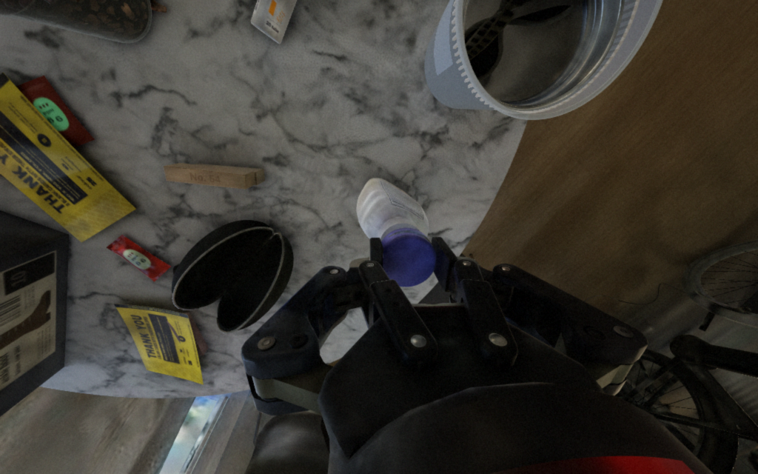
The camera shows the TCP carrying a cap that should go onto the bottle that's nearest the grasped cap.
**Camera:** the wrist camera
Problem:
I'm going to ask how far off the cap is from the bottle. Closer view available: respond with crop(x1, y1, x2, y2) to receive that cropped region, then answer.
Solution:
crop(340, 180, 440, 280)
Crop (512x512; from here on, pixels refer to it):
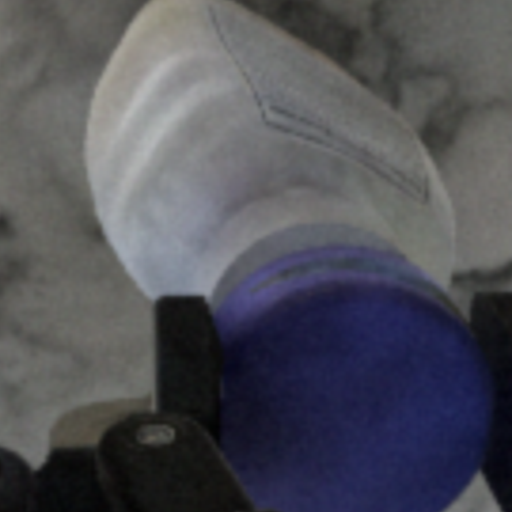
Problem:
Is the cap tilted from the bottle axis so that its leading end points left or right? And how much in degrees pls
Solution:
0°
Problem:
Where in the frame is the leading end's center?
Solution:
(333, 374)
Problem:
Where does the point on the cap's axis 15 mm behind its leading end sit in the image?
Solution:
(352, 429)
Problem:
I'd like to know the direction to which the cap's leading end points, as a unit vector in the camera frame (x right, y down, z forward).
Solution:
[-0.06, -0.41, 0.91]
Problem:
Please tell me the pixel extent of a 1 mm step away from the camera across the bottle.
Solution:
5.8
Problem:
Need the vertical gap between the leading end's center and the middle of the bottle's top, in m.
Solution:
0.018 m
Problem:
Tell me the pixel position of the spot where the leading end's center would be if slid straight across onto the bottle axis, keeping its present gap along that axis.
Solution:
(337, 383)
